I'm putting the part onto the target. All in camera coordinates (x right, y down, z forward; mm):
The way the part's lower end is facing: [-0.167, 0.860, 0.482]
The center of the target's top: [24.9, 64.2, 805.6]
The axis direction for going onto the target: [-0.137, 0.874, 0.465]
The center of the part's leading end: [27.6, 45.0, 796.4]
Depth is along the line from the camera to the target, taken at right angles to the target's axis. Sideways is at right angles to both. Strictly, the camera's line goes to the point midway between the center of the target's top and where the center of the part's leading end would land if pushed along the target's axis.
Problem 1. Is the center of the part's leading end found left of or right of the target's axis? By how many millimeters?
0.3 mm left
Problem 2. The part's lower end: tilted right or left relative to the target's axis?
Left
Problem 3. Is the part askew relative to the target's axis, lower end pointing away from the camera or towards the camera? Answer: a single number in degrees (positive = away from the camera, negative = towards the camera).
+1
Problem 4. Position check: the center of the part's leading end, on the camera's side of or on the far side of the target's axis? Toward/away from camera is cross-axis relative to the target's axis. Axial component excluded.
Far side
